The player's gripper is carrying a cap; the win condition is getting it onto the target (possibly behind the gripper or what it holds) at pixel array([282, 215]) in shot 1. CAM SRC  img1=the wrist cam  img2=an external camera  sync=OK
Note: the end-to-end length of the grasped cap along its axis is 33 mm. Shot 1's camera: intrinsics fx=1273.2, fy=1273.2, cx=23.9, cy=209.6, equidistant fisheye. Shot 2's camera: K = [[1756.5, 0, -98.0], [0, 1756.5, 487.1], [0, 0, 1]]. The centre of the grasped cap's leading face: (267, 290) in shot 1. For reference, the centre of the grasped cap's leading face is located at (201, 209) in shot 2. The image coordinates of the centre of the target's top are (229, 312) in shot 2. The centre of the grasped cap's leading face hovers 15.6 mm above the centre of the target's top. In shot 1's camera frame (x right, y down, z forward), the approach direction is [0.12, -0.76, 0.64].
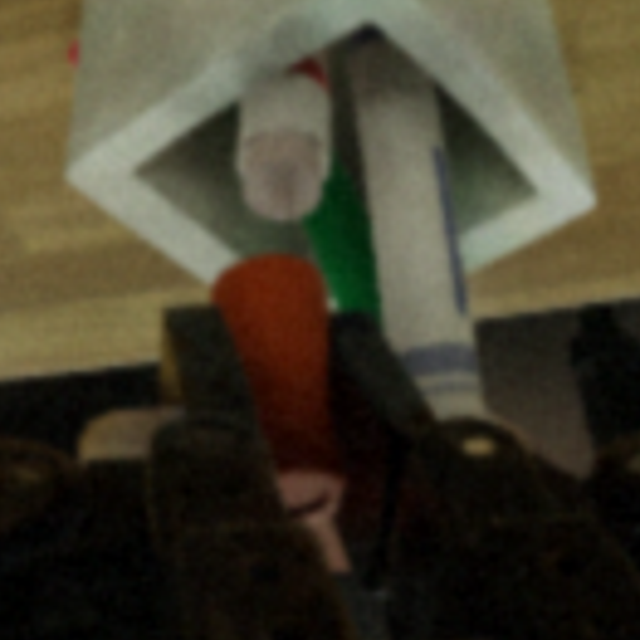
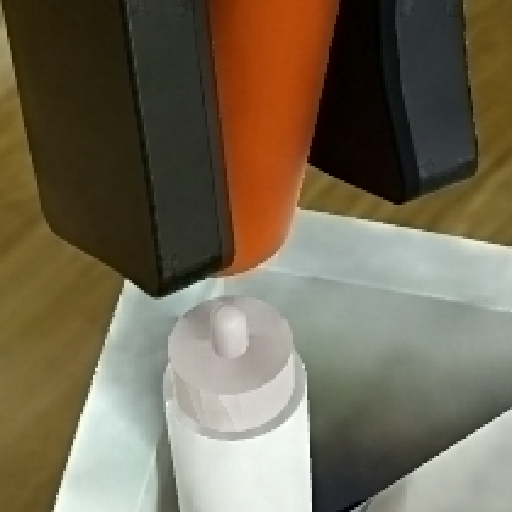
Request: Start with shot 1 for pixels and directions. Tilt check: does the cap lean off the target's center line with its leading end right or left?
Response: left
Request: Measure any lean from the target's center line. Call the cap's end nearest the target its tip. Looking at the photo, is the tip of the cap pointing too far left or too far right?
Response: It's pointing too far left.
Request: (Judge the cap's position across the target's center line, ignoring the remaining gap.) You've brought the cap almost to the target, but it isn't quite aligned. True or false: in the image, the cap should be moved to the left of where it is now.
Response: False
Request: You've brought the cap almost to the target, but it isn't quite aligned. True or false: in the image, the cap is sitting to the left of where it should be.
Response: True
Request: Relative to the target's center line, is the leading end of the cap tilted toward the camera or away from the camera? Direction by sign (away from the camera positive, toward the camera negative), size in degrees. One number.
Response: 2
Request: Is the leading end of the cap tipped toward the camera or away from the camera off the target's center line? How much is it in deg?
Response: away, 2°
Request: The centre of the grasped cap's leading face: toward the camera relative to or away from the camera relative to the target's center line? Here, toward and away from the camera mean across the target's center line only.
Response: toward
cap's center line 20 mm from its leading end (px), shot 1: (283, 412)
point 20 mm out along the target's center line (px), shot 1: (284, 327)
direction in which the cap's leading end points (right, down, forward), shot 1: [0.02, -0.73, 0.68]
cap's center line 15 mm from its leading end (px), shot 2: (222, 84)
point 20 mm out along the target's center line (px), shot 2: (243, 182)
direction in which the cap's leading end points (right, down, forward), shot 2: [0.03, 0.53, 0.85]
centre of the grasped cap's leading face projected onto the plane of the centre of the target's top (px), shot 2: (194, 307)
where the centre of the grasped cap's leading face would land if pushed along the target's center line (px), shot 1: (266, 204)
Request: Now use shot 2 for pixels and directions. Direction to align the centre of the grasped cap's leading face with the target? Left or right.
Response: right
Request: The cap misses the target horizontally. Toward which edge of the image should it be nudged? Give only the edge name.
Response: right
